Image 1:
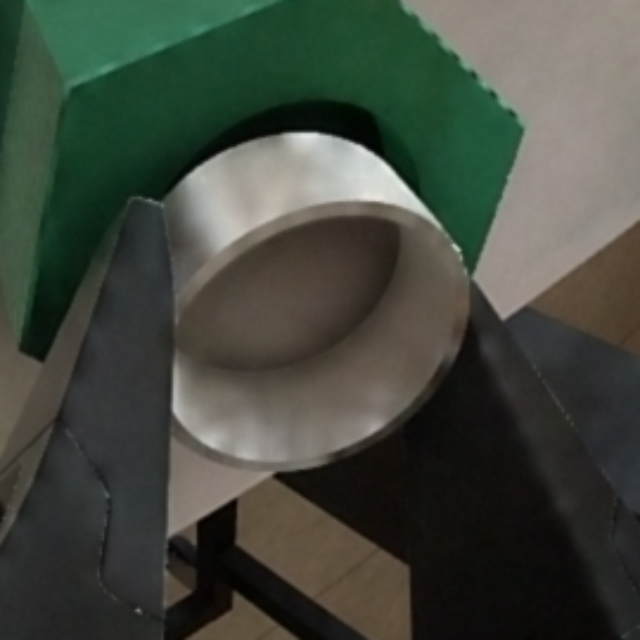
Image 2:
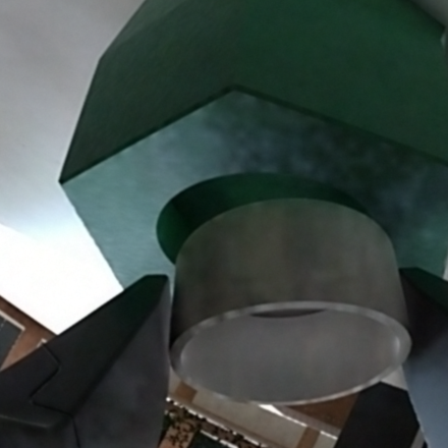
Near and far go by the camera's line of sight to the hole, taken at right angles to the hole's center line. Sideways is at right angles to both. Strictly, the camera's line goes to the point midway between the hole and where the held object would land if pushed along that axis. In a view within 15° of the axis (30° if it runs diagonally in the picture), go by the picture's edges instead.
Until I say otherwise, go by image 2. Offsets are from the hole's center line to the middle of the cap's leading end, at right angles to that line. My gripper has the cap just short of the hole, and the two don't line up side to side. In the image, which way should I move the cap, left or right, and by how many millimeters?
Left, 3 mm
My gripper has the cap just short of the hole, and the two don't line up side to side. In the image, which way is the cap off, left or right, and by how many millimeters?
Right, 3 mm
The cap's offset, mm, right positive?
3 mm
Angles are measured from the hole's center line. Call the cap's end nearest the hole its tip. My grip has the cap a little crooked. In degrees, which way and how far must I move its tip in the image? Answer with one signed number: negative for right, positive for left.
-5°
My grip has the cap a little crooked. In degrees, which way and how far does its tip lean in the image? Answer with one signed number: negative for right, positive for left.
5°
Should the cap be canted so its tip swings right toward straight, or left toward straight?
Right
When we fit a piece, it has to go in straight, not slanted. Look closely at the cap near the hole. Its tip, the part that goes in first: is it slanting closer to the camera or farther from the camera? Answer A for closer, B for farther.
B
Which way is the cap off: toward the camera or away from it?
Toward the camera, 1 mm.
